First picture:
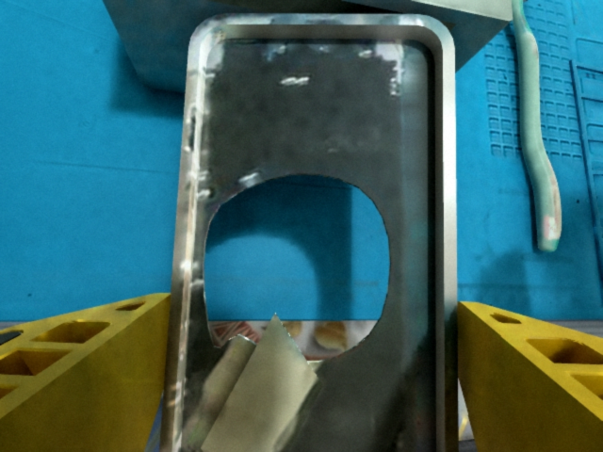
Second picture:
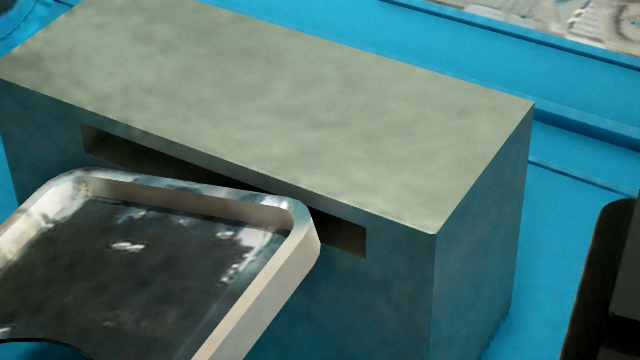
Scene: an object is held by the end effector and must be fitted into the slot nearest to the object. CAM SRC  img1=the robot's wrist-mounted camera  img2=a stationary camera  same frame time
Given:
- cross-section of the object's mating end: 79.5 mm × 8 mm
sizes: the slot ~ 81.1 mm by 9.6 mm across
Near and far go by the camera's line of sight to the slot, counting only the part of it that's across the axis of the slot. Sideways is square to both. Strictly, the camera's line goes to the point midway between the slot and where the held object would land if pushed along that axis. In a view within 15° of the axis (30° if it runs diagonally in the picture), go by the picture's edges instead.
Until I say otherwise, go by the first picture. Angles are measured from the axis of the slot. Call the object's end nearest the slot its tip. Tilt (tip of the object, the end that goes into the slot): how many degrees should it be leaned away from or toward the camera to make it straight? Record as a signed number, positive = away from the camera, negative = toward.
4°
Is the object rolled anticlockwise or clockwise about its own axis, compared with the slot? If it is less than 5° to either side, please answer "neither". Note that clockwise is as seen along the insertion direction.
anticlockwise
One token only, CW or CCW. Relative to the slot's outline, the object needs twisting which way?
CW
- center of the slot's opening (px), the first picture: (332, 11)
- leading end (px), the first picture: (320, 23)
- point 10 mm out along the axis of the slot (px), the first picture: (331, 40)
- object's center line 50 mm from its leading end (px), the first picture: (315, 179)
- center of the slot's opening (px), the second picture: (215, 186)
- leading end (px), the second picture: (192, 194)
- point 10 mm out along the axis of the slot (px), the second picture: (190, 211)
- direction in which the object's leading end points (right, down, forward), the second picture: [0.49, -0.61, 0.62]
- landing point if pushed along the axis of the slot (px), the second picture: (202, 184)
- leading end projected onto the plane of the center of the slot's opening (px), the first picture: (320, 11)
